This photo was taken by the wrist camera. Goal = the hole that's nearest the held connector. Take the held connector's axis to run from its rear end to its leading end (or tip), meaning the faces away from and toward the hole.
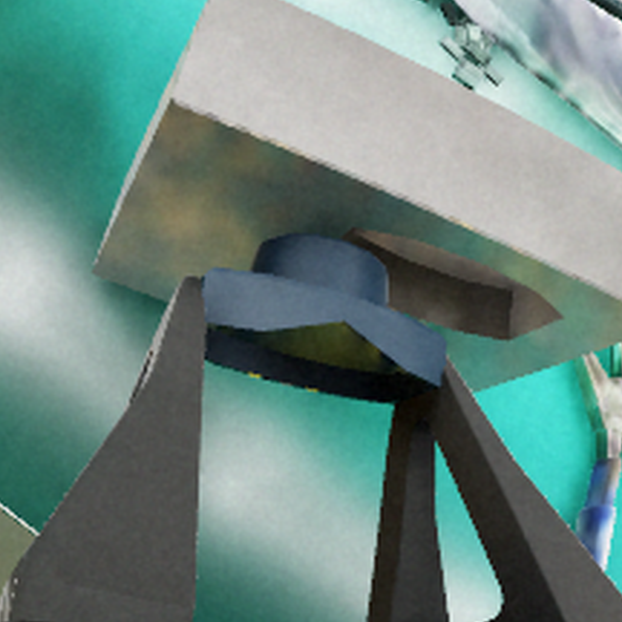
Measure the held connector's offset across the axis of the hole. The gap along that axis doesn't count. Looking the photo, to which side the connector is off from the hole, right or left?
Left
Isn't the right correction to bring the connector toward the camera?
No
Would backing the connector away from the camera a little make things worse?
No
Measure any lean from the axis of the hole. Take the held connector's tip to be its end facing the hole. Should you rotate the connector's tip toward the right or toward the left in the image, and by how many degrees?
Toward the right, 4°
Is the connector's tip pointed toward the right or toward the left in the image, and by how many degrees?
Toward the left, 4°
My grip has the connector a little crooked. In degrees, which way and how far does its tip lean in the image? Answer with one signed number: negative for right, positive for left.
4°
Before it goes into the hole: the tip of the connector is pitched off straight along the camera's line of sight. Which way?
Toward the lens
